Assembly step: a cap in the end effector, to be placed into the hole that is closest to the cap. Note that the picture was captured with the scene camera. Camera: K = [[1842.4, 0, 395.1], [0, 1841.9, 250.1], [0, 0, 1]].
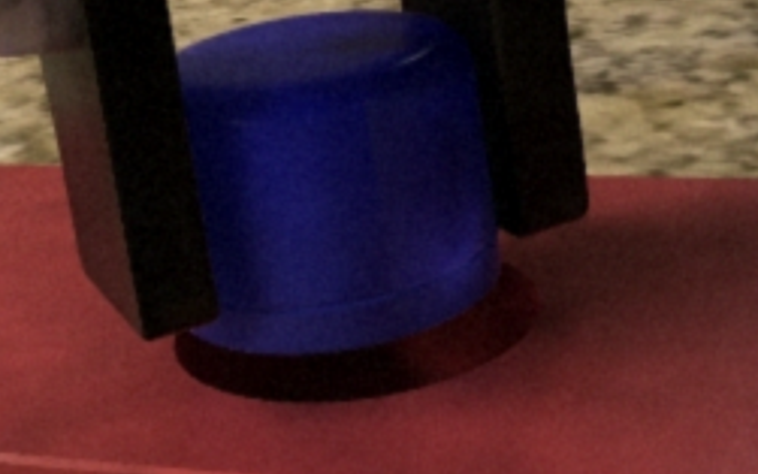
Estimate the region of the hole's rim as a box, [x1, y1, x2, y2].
[174, 246, 540, 402]

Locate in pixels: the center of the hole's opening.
(356, 317)

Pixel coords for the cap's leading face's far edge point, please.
(332, 227)

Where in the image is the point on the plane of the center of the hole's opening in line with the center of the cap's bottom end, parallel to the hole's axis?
(343, 313)

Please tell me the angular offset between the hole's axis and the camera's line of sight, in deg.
66°

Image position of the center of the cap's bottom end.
(339, 284)

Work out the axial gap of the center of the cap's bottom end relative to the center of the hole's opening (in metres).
0.003 m

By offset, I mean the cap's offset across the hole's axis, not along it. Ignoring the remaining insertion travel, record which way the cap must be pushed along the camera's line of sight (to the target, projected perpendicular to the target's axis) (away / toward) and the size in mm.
Toward, 1 mm

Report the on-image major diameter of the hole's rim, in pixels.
370 px

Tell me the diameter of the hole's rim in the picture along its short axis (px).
149 px
